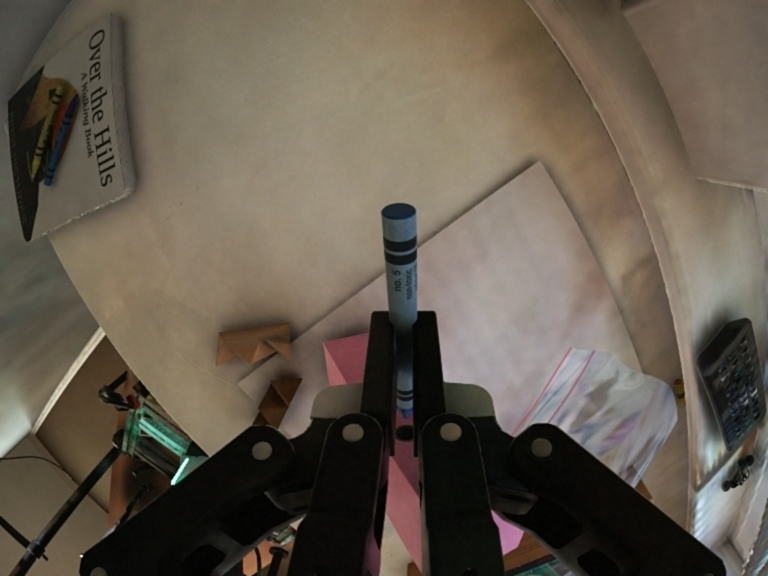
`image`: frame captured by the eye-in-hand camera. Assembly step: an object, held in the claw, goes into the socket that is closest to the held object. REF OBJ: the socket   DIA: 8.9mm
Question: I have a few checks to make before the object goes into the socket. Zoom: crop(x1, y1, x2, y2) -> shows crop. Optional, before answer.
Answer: crop(340, 340, 480, 480)
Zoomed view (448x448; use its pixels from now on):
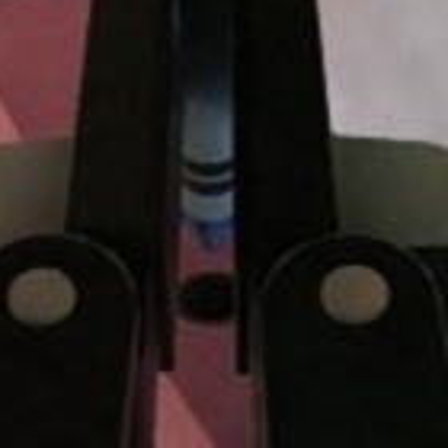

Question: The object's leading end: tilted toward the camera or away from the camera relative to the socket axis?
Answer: Away

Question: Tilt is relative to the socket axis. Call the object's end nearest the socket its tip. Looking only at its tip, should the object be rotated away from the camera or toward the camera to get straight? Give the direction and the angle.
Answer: Toward the camera, 21.2°
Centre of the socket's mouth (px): [212, 297]
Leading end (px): [212, 245]
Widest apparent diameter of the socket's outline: 67 px
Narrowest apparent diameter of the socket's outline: 44 px
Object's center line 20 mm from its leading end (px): [210, 160]
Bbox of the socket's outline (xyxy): [179, 276, 246, 320]
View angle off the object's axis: 29.2°
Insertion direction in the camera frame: [0.05, 0.95, 0.32]
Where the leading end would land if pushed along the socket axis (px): [214, 298]
